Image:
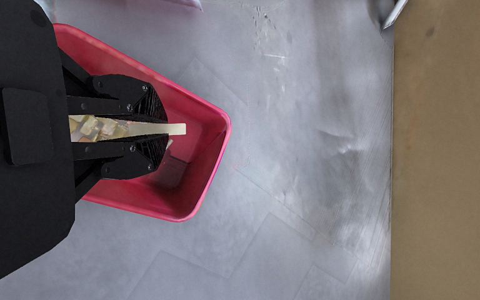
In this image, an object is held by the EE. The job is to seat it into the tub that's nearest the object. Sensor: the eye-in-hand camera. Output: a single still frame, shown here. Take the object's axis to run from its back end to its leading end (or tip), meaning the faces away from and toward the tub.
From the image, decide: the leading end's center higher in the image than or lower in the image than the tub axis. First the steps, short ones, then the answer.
Leading end at (158, 129), tub at (131, 137)
Gap along the axis ≈ 1.9 mm
Pushed straight in, it lands at (158, 129)
Its miss has a component of 8.0 px toward the top of the picture
Scale that way ≈ 1.03 px/mm
Offset = 8.0 / 1.03 = 7.8 mm
Final answer: higher
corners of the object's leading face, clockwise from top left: (128, 123), (185, 123), (185, 134), (129, 136)
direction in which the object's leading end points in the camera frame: [-0.42, -0.08, 0.91]
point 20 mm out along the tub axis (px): (129, 139)
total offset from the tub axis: 25.7 mm
